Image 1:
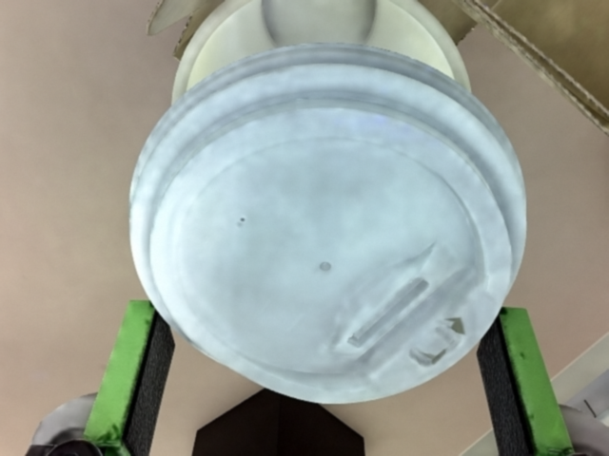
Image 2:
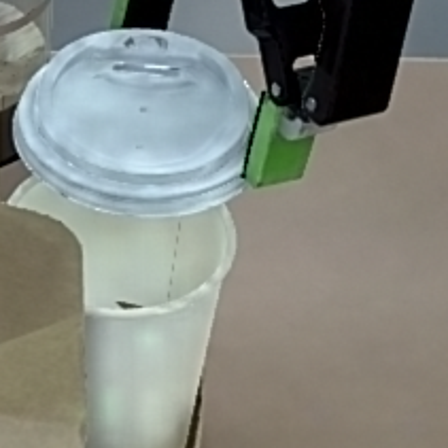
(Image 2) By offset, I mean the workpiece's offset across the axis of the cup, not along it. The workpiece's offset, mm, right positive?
6.3 mm
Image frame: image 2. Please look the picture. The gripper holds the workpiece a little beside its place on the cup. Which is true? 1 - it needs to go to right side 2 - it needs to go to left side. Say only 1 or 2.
2
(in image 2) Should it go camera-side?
Yes.
